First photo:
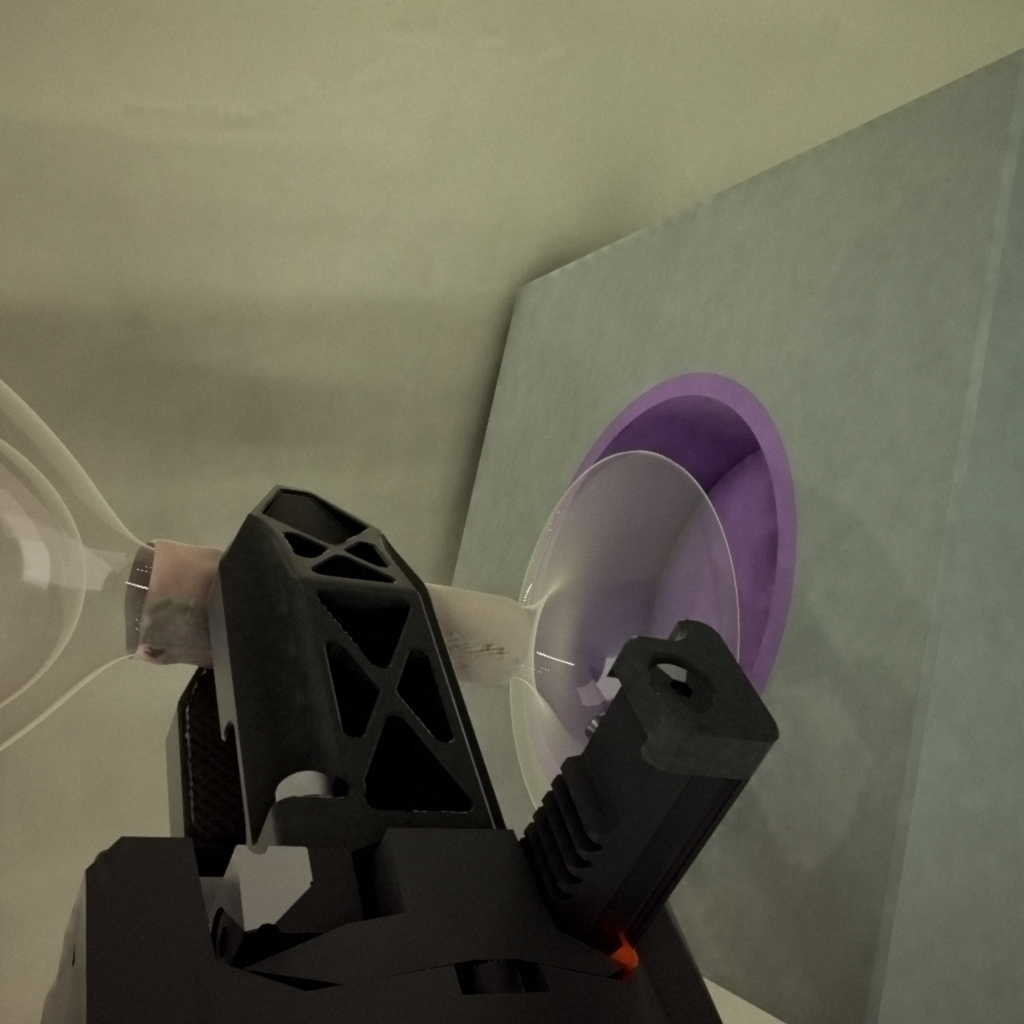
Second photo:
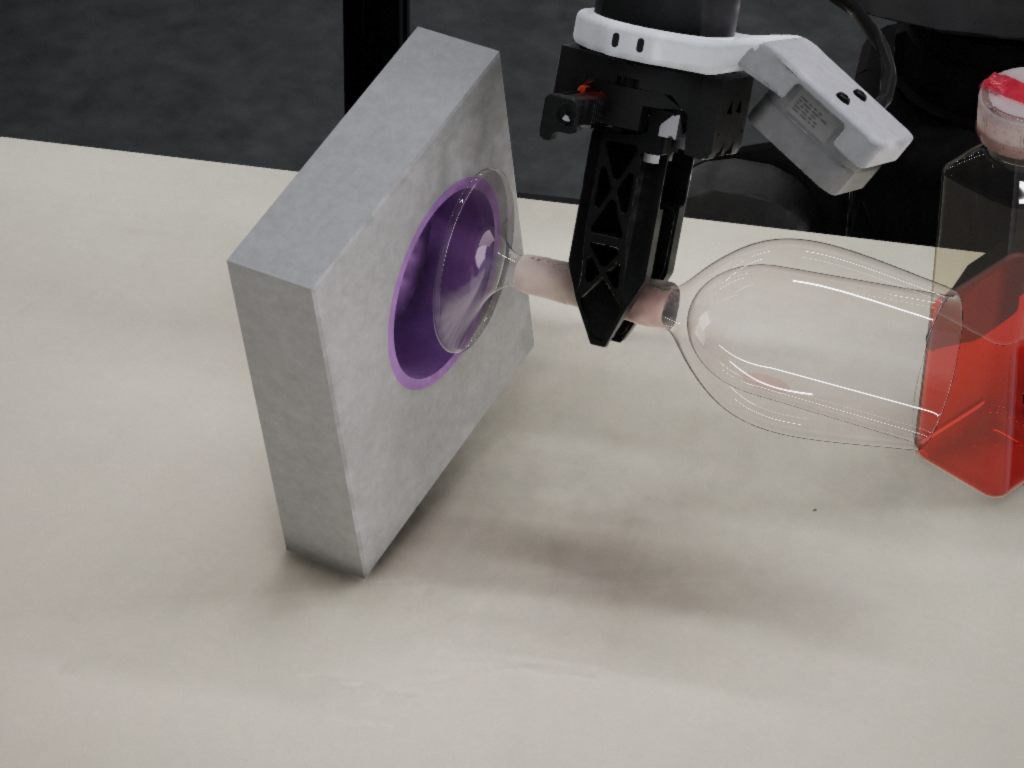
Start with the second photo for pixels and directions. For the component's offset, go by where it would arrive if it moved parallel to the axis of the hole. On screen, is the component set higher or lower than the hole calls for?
higher

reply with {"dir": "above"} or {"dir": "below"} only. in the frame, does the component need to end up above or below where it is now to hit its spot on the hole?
{"dir": "below"}

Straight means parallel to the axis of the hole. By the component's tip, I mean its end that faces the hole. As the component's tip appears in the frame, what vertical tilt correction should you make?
Tip tilted up

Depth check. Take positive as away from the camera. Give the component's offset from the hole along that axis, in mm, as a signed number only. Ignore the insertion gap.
+4

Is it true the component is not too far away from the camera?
No

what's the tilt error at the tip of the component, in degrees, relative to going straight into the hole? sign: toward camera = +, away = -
+3.9°

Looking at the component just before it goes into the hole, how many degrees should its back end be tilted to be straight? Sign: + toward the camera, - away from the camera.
+3.9°
